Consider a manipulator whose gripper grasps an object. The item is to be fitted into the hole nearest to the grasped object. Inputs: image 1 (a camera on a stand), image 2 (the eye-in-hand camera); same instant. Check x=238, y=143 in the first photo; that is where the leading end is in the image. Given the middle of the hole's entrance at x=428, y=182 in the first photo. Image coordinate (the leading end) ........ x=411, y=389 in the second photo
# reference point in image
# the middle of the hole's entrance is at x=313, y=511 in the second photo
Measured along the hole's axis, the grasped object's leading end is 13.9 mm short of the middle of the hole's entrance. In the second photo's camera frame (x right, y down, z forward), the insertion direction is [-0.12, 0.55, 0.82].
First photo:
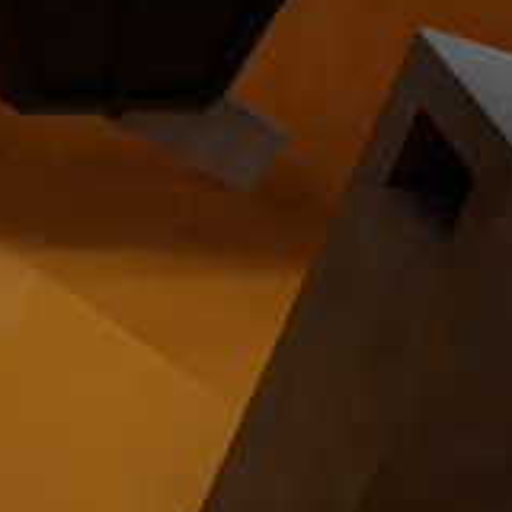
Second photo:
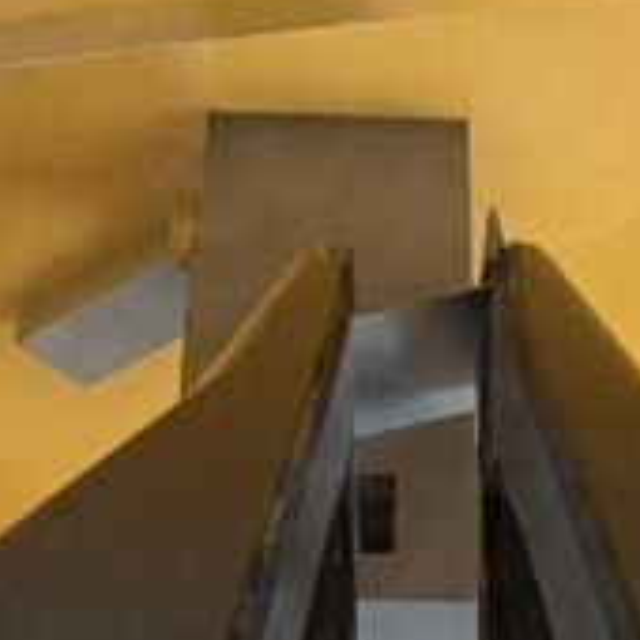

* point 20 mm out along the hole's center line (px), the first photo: x=205, y=127
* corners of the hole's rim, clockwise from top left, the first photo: x=421, y=104, x=476, y=179, x=436, y=266, x=384, y=184
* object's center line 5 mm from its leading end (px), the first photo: x=190, y=118
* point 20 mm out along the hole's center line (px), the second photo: x=315, y=382
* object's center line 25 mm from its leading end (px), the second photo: x=418, y=269
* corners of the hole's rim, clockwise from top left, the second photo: x=232, y=469, x=396, y=474, x=396, y=553, x=227, y=549
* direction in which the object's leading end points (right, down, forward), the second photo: [-0.09, 0.32, 0.94]
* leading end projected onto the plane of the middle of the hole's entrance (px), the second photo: x=403, y=476
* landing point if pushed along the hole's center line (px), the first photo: x=384, y=178
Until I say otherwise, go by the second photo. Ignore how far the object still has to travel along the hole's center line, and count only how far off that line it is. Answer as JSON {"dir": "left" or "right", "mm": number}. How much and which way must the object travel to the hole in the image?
{"dir": "left", "mm": 8}
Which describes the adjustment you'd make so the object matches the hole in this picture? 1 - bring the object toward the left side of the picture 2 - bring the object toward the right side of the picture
1
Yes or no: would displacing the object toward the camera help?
Yes
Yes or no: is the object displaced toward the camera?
No
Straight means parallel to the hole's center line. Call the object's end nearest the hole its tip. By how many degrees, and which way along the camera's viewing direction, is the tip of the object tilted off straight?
15° away from the camera
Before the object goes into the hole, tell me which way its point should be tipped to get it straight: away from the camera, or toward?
Toward
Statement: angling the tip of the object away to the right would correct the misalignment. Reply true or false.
false
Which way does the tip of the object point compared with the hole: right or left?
Right
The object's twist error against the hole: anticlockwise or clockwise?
The twist error is anticlockwise.
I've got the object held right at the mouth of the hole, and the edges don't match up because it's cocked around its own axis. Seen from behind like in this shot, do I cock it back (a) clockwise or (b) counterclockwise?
a
